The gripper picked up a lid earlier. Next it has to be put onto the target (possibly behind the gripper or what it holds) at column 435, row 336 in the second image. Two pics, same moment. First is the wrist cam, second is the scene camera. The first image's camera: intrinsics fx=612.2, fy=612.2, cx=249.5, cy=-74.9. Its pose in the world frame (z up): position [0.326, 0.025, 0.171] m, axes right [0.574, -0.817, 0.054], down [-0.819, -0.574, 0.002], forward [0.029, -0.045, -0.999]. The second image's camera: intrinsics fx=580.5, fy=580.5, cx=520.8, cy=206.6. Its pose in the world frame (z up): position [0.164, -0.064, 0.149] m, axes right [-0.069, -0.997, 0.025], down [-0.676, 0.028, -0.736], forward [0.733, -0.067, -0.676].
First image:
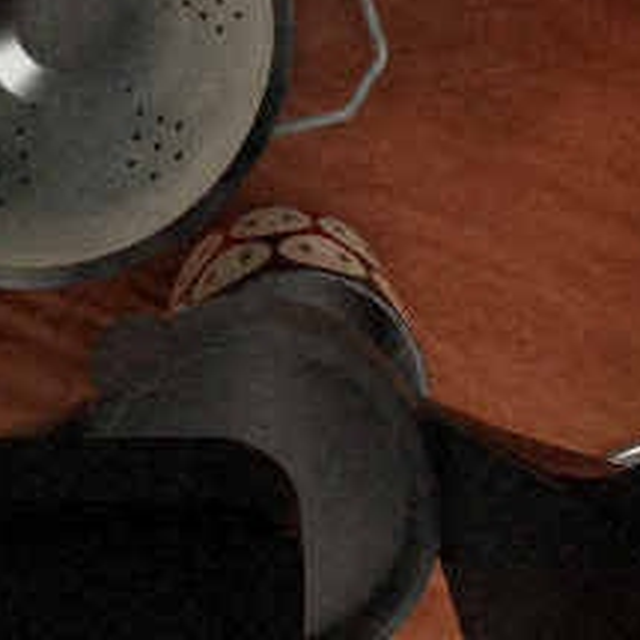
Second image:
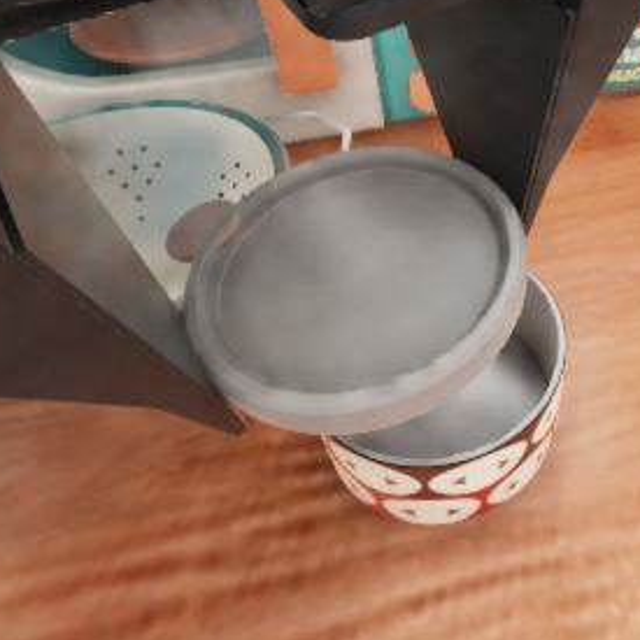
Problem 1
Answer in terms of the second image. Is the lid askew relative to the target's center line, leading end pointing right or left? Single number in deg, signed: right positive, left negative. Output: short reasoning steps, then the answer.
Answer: Leading end at (368, 279)
10 mm back along its center line: (357, 249)
If it were straight, that would be at (360, 247)
The difference has a component of 3.2 px left
At about 5.23 px/mm, that's 3.2 / 5.23 = 0.6 mm
Its back end leans asin(0.6 / 10) = 3° that way, so its leading end points right
Answer: 3
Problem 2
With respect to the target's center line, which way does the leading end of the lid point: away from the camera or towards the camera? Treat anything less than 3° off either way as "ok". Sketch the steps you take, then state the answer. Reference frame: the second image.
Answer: If it were straight, the lid would be seen about 42° from end-on
It's seen about 40° from end-on
Its back end leans 42 - 40 = 2° towards the camera, so its leading end points away from the camera
Answer: ok
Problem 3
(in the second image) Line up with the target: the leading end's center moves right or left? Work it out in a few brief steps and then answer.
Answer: Leading end at (368, 279), target at (435, 336)
Gap along the axis ≈ 22.4 mm
Pushed straight on, it lands at (382, 341)
Its miss has a component of 53.0 px left
Scale that way ≈ 4.31 px/mm
Offset = 53.0 / 4.31 = 12.3 mm
Answer: right
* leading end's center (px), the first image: (254, 465)
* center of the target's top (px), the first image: (295, 404)
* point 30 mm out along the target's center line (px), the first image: (316, 535)
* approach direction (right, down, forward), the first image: [-0.05, 0.00, 1.00]
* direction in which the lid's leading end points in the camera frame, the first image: [0.02, -0.02, 1.00]
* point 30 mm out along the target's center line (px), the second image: (424, 250)
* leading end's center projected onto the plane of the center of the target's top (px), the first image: (248, 378)
